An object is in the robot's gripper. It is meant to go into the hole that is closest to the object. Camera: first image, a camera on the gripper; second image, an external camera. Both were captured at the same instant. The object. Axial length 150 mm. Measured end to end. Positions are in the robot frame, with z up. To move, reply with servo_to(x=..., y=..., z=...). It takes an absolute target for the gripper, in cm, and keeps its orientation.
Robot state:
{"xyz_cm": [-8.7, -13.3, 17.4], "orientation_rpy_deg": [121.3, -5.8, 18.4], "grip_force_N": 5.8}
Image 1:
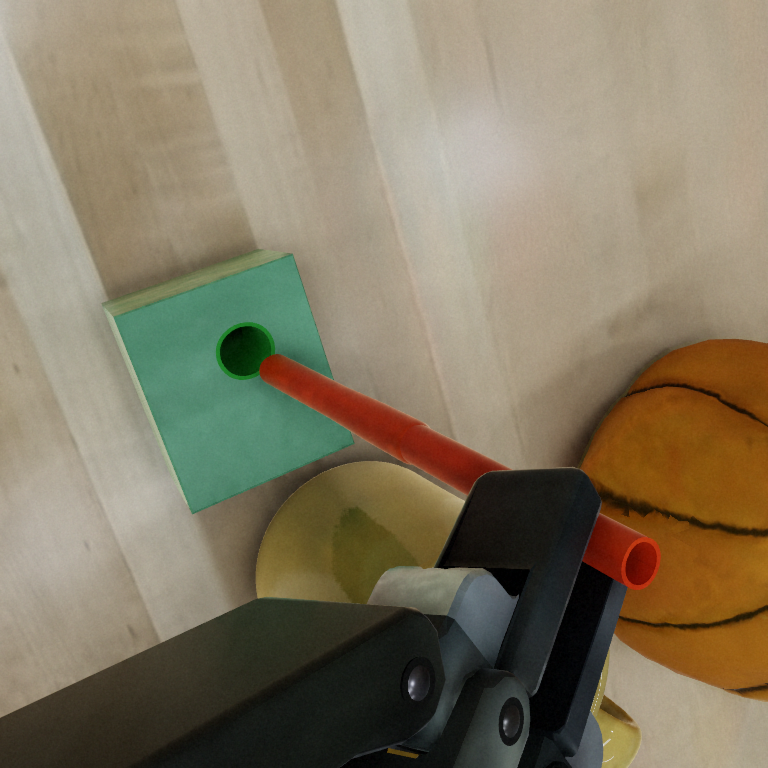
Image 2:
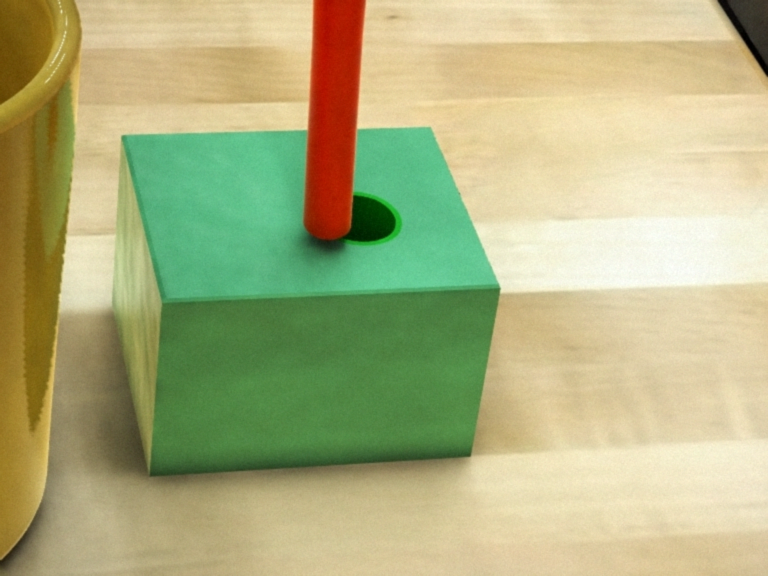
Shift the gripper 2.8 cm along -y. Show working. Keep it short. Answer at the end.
Now at [-8.7, -13.3, 17.4]
Move by [0.0, -2.8, 0.0]
x: -8.7 + 0.0 = -8.7
y: -13.3 - 2.8 = -16.1
z: 17.4 + 0.0 = 17.4
Final answer: servo_to(x=-8.7, y=-16.1, z=17.4)
